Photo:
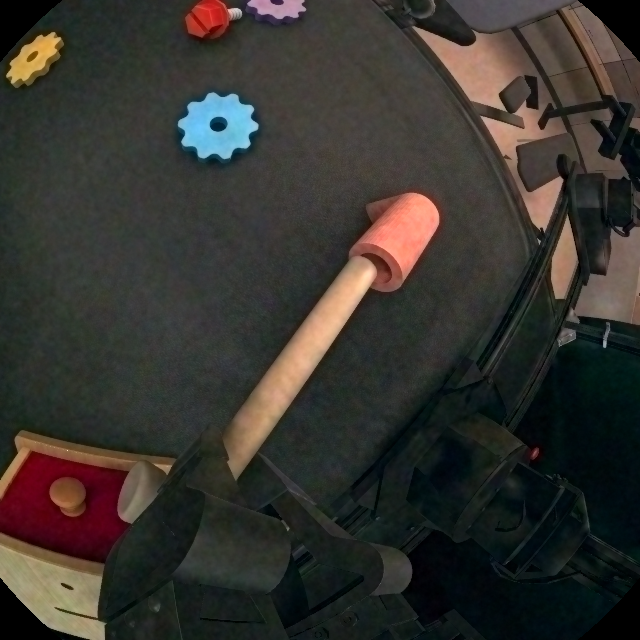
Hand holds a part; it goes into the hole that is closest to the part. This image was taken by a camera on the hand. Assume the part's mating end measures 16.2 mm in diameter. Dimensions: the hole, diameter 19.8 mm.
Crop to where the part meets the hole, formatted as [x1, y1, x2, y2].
[230, 190, 410, 370]
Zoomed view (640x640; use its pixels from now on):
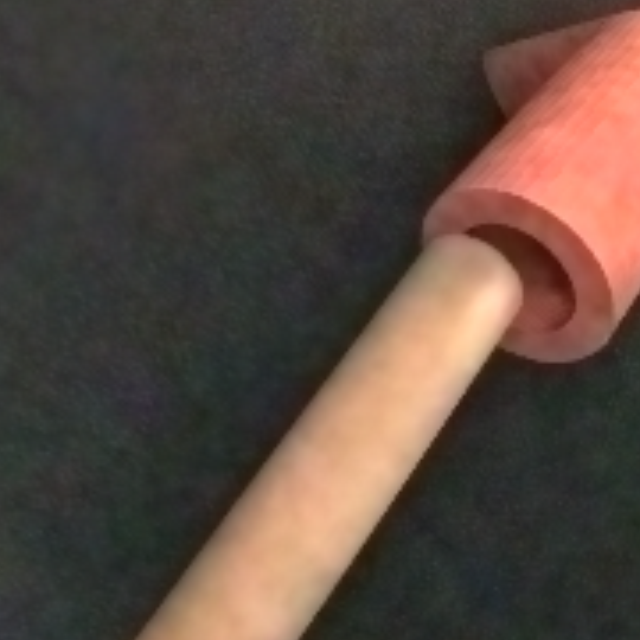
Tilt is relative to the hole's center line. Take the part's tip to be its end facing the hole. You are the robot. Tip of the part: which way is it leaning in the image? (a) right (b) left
b
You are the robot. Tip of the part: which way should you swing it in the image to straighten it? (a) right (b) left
a
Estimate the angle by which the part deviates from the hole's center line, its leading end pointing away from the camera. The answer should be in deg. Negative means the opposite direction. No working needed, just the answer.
-6
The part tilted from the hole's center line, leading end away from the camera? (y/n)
No
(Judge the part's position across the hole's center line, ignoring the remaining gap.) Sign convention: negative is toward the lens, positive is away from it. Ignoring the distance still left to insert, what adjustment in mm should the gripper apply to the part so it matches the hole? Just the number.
1.6
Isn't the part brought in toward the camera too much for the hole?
Yes
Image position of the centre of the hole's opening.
(514, 279)
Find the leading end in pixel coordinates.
(479, 267)
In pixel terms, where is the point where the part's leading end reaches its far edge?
(462, 289)
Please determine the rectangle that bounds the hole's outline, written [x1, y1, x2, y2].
[456, 223, 575, 332]
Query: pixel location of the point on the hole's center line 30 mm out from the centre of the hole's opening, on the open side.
(404, 420)
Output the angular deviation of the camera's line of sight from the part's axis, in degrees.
56
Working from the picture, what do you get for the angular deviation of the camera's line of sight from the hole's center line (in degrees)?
50
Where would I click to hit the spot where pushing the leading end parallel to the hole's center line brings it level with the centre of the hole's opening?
(491, 252)
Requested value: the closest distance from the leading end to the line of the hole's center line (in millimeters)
5.3
